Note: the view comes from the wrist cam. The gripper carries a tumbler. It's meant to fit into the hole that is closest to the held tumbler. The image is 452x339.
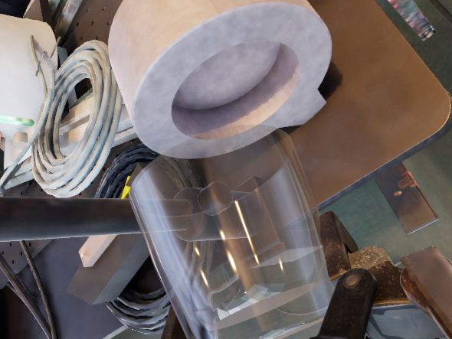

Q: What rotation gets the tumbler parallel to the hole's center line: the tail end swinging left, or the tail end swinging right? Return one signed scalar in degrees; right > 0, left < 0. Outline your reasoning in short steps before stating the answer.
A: Leading end at (215, 177)
50 mm back along its center line: (255, 284)
If it were straight, that would be at (262, 280)
The difference has a component of 7.1 px left
At about 2.53 px/mm, that's 7.1 / 2.53 = 2.8 mm
Its tail end leans asin(2.8 / 50) = 3° that way, so its leading end points right
Final answer: 3

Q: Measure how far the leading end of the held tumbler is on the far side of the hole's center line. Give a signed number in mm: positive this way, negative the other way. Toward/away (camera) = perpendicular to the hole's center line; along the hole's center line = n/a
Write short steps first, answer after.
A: Leading end at (215, 177), hole at (238, 96)
Gap along the axis ≈ 49.9 mm
Pushed straight in, it lands at (178, 97)
Its miss has a component of 25.1 px to the near side
Scale that way ≈ 1.13 px/mm
Offset = 25.1 / 1.13 = 22.2 mm
Final answer: -22.2

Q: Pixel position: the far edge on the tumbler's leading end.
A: (233, 202)

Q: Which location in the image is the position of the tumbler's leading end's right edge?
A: (292, 143)

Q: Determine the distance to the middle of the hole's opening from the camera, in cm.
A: 22.0 cm

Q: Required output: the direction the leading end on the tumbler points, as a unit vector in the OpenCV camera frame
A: [-0.36, -0.82, 0.45]

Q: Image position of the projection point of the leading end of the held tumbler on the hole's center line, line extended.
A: (277, 167)
